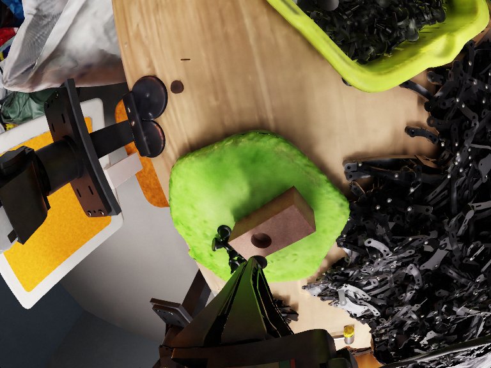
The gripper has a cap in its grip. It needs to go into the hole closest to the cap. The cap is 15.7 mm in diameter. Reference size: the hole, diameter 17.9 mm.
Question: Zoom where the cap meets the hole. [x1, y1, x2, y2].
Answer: [200, 210, 300, 310]
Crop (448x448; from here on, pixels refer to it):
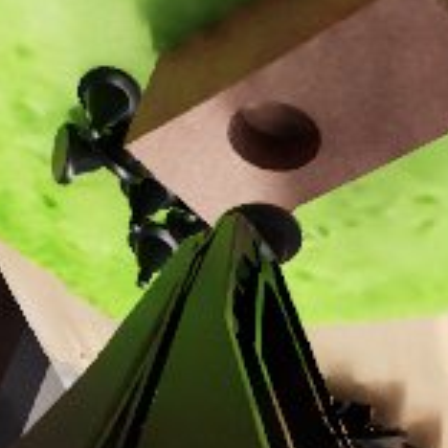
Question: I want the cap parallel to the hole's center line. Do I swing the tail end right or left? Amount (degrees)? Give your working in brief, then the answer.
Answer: Leading end at (257, 229)
10 mm back along its center line: (256, 272)
If it were straight, that would be at (247, 272)
The difference has a component of 9.1 px right
At about 5.99 px/mm, that's 9.1 / 5.99 = 1.5 mm
Its tail end leans asin(1.5 / 10) = 9° that way, so its leading end points left
Answer: left, 9°
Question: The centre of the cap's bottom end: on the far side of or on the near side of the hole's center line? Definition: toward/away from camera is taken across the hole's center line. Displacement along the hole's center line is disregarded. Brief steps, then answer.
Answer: Leading end at (257, 229), hole at (273, 137)
Gap along the axis ≈ 20.7 mm
Pushed straight in, it lands at (274, 151)
Its miss has a component of 13.6 px to the far side
Scale that way ≈ 3.81 px/mm
Offset = 13.6 / 3.81 = 3.6 mm
Answer: far side
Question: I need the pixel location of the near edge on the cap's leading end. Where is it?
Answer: (264, 198)
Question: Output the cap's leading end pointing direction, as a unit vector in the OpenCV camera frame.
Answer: [0.05, -0.44, 0.90]
